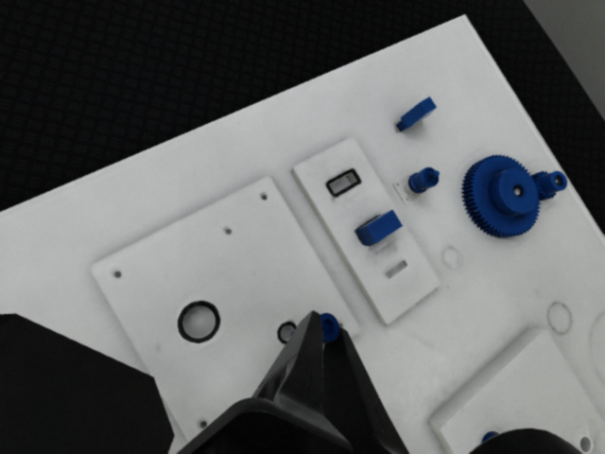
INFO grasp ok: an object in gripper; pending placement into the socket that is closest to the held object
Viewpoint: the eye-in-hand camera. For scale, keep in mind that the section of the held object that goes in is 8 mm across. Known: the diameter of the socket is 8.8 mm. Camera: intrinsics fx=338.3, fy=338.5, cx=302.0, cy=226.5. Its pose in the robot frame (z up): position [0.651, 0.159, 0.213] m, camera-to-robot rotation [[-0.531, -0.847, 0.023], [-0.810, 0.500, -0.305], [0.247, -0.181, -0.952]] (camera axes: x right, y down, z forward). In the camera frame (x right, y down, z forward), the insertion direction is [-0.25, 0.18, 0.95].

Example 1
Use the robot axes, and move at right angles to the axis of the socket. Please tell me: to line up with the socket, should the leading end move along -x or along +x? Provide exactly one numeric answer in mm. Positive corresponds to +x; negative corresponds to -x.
0
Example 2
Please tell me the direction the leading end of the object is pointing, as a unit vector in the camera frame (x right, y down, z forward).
[-0.52, 0.42, 0.74]
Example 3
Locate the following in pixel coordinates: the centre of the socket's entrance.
[287, 333]
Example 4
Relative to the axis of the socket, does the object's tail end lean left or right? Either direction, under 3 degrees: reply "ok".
right
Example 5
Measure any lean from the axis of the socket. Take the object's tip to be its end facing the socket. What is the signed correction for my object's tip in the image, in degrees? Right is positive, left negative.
18°
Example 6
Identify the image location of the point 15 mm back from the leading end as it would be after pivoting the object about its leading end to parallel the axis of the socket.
[304, 341]
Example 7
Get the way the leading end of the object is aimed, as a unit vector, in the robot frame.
[-0.06, 0.41, -0.91]
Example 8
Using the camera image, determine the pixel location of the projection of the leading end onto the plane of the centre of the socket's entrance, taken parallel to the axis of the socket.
[287, 332]
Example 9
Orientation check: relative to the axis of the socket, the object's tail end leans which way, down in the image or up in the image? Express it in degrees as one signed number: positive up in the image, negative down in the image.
16
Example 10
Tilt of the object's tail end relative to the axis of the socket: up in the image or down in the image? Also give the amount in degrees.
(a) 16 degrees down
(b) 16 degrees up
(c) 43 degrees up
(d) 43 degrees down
b
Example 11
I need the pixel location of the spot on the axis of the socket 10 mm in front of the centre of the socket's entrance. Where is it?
[291, 335]
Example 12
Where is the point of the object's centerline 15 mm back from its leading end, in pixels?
[313, 332]
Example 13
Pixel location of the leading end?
[297, 337]
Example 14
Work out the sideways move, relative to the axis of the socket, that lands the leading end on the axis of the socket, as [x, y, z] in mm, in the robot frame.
[-0.3, 0.2, 0.0]
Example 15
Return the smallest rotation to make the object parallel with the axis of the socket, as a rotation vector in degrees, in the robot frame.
[-24, -4, 0]
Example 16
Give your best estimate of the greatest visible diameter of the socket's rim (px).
16
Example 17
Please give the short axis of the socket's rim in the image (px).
15
